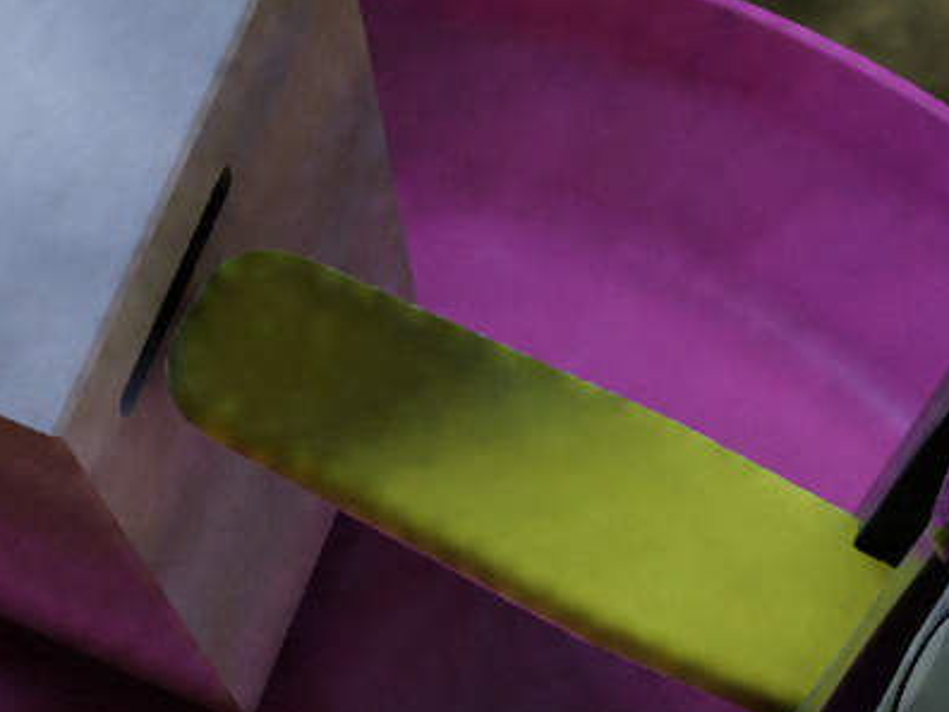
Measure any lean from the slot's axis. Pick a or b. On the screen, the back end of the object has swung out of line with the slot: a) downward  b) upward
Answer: a

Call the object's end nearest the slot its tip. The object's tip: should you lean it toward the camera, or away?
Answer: away

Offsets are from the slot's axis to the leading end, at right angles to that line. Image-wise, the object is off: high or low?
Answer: Low

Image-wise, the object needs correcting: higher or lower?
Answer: Higher

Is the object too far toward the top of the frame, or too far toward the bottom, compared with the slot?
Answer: Too far toward the bottom

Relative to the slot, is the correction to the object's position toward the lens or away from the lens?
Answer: Toward the lens

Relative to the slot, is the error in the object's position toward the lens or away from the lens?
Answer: Away from the lens

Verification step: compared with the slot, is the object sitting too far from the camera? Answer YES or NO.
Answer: YES
